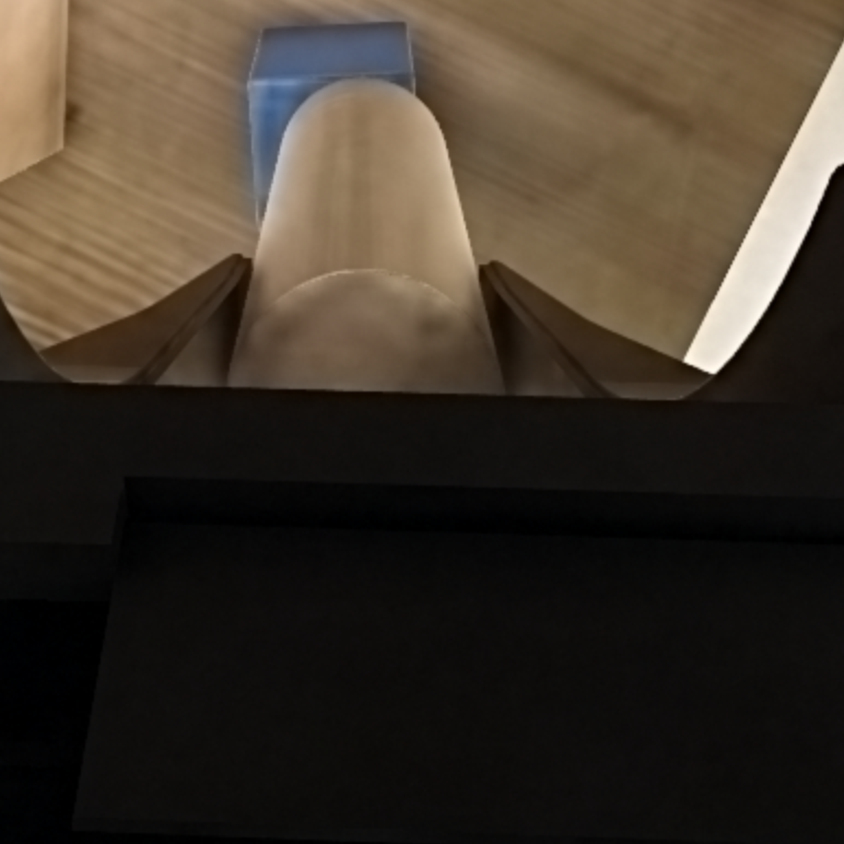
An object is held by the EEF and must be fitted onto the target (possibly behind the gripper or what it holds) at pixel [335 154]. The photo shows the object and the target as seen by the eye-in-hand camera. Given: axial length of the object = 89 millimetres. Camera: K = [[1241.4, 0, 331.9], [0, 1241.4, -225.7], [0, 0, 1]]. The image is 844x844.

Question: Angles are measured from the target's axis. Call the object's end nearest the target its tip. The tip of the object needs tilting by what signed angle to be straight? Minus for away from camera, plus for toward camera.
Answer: +7°
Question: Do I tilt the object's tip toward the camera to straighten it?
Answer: Yes.
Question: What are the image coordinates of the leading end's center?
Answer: (363, 161)
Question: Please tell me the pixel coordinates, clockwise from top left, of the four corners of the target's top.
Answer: (246, 79), (414, 71), (422, 229), (256, 236)
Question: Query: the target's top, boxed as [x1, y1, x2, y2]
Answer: [246, 71, 422, 236]
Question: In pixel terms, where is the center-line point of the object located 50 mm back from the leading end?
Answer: (364, 269)
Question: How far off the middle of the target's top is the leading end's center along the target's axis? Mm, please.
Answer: 1.9 mm
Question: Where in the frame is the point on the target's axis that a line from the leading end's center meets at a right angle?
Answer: (334, 159)
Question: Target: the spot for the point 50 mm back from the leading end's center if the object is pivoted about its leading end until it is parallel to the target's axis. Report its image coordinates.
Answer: (365, 316)
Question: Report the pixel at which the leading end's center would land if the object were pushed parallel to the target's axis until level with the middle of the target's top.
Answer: (363, 156)
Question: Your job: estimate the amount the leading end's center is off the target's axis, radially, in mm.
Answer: 4.9 mm
